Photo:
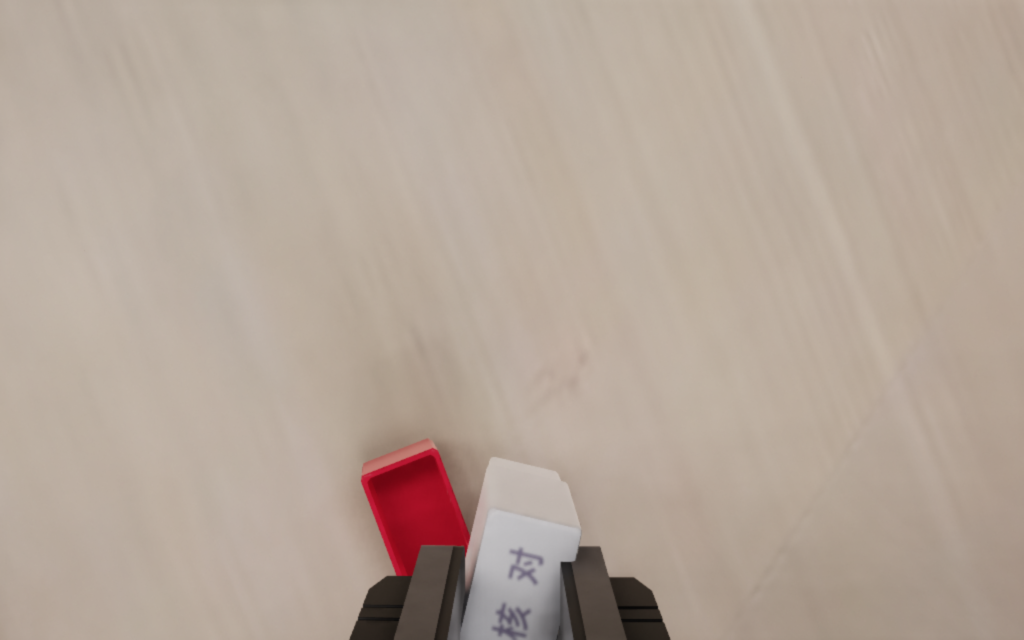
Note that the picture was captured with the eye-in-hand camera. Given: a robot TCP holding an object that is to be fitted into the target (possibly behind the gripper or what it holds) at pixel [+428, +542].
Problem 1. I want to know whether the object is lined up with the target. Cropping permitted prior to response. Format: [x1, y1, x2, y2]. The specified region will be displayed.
[180, 180, 640, 640]
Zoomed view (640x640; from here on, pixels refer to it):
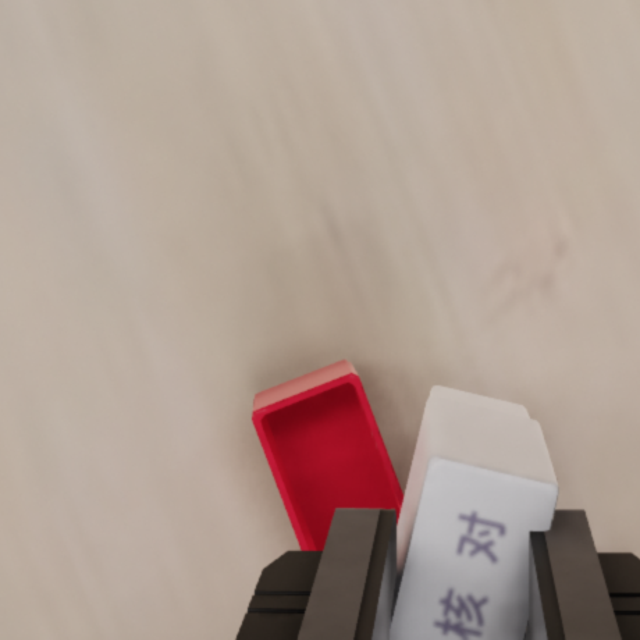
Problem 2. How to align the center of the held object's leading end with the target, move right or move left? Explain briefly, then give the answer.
Leading end at x=453, y=505, target at x=345, y=503
Gap along the axis ≈ 4.0 mm
Pushed straight in, it lands at x=450, y=499
Its miss has a component of 104.7 px right
Scale that way ≈ 6.44 px/mm
Offset = 104.7 / 6.44 = 16.3 mm
=> Left
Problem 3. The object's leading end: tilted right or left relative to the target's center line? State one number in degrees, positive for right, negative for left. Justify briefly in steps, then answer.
Leading end at x=453, y=505
50 mm back along its center line: x=457, y=593
If it were straight, that would be at x=511, y=594
The difference has a component of 53.5 px left
At about 8.52 px/mm, that's 53.5 / 8.52 = 6.3 mm
Its rear end leans asin(6.3 / 50) = 7° that way, so its leading end points right
=> 7
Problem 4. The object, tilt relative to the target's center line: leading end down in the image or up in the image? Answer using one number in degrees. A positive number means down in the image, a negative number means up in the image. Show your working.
Leading end at x=453, y=505
50 mm back along its center line: x=457, y=593
If it were straight, that would be at x=511, y=594
The difference has a component of 2.5 px up in the image
At about 8.67 px/mm, that's 2.5 / 8.67 = 0.3 mm
Its rear end leans asin(0.3 / 50) = 0° that way
=> 0
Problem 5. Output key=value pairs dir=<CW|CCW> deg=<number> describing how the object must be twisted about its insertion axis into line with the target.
dir=CCW deg=34
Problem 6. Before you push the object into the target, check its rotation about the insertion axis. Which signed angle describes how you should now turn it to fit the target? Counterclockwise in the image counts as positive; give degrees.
+34°
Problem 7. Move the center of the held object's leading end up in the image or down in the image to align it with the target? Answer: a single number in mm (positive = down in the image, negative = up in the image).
0.2
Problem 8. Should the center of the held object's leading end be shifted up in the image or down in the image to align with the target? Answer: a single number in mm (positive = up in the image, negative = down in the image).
-0.2
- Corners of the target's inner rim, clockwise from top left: x=257, y=416, x=353, y=378, x=432, y=590, x=337, y=629
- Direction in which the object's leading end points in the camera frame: [-0.01, 0.03, 1.00]
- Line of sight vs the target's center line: 12 degrees
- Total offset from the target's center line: 16.3 mm
